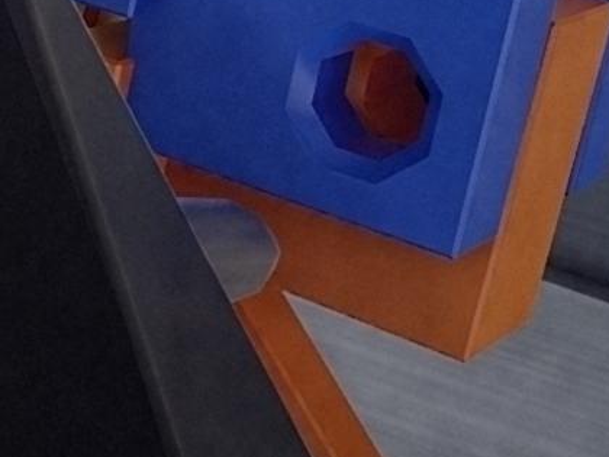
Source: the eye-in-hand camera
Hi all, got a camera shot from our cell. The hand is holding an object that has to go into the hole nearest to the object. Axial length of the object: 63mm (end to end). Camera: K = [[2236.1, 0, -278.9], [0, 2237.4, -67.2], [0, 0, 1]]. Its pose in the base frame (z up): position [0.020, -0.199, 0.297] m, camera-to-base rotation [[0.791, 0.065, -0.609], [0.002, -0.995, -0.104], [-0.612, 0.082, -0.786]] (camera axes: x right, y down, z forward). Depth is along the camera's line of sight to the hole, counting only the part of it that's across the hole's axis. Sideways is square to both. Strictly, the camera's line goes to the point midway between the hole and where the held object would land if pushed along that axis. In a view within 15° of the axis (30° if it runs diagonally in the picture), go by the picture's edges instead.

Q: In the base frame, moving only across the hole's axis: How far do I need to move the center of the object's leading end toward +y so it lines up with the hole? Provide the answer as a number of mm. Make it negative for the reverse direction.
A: +9.1

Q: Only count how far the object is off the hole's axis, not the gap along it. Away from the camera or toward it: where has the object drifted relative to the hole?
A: Away from it

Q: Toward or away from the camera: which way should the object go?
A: Toward the camera

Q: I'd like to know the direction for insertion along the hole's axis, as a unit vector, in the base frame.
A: [0.00, 0.00, -1.00]

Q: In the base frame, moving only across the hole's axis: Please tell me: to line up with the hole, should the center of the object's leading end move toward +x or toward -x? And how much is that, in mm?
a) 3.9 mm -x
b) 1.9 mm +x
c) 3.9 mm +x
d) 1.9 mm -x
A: c

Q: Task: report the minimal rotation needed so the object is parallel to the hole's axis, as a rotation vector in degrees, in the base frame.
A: [11, 2, 0]

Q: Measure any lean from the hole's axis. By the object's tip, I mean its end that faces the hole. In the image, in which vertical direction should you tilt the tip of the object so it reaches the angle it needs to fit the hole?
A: Up
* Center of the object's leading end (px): (261, 251)
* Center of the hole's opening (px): (362, 102)
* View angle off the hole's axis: 24°
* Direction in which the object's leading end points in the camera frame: [0.63, 0.11, 0.77]
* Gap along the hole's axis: 6.1 mm
